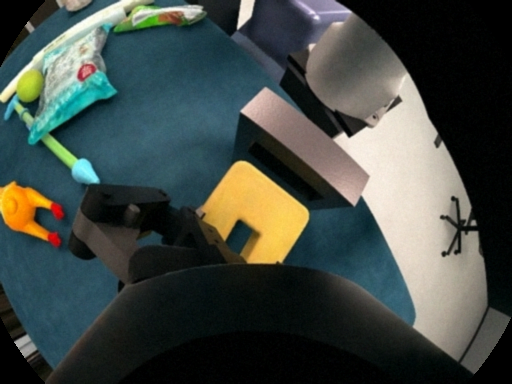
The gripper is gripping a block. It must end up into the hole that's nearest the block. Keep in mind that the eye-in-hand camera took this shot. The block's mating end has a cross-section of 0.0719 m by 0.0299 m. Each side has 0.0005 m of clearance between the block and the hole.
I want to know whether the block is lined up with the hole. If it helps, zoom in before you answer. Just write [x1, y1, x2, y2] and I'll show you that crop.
[240, 100, 390, 250]
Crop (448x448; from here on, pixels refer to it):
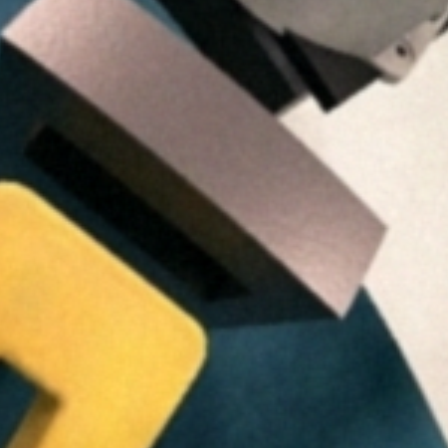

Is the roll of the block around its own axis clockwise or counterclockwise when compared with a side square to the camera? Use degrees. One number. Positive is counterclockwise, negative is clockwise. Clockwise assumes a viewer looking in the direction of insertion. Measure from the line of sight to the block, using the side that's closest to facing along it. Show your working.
Across its leading end, its midline runs from [7, 187] to [186, 328]
Square to the camera, that would run from [5, 193] to [193, 327]
So it's rolled about 11° clockwise
Answer: -11

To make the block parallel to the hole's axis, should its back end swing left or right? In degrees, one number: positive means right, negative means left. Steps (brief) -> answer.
Leading end at [100, 259]
30 mm back along its center line: [34, 351]
If it were straight, that would be at [32, 349]
The difference has a component of 2.5 px right
At about 3.85 px/mm, that's 2.5 / 3.85 = 0.6 mm
Its back end leans asin(0.6 / 30) = 1° that way, so its leading end points left
Answer: -1

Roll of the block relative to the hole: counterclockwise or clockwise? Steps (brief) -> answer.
Across its leading end, its midline runs from [7, 187] to [186, 328]
Matched to the hole, that would run from [6, 189] to [189, 328]
So it's rolled about 4° clockwise
Answer: Clockwise
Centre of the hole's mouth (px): [131, 218]
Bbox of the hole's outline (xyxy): [21, 115, 255, 303]
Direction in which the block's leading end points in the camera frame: [0.58, -0.80, 0.16]
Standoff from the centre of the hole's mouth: 14.9 mm
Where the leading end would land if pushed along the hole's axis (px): [131, 218]
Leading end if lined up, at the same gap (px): [101, 260]
